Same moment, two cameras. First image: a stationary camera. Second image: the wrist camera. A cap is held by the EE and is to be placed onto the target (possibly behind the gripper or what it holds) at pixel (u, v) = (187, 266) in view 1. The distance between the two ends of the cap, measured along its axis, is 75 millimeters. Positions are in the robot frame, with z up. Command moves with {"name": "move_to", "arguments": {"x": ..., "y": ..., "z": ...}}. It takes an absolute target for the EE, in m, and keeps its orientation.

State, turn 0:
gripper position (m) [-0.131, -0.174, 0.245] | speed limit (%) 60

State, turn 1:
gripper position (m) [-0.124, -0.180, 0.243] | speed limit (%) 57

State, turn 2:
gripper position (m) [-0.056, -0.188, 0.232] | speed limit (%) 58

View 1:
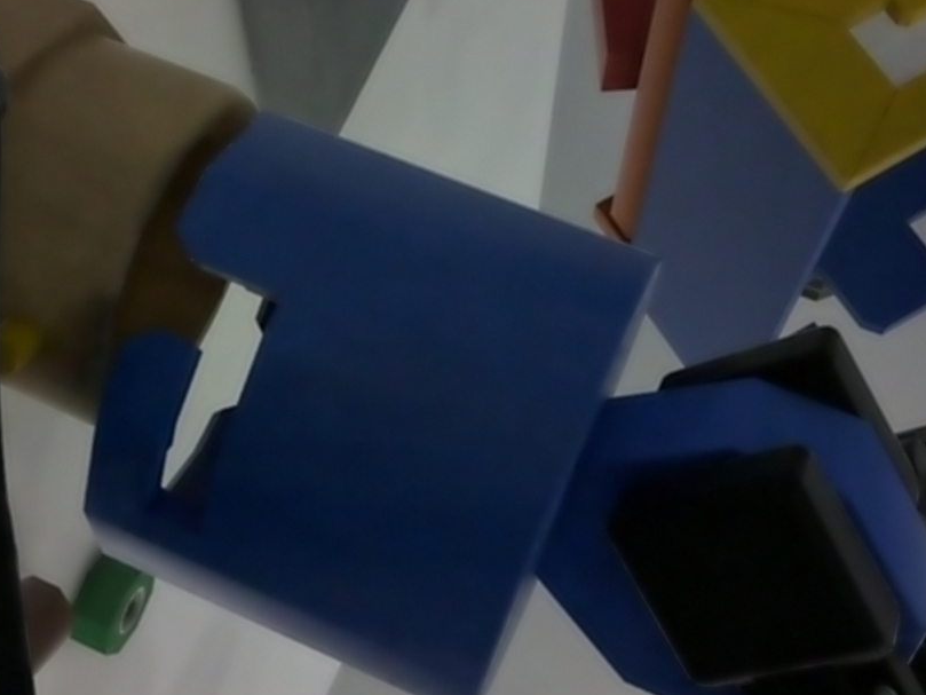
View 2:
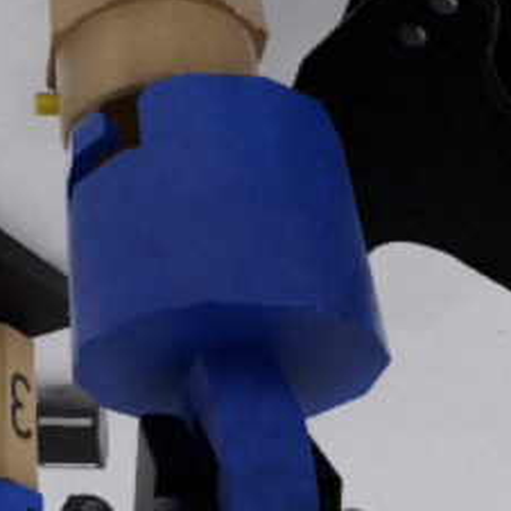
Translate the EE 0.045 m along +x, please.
{"name": "move_to", "arguments": {"x": -0.011, "y": -0.188, "z": 0.232}}
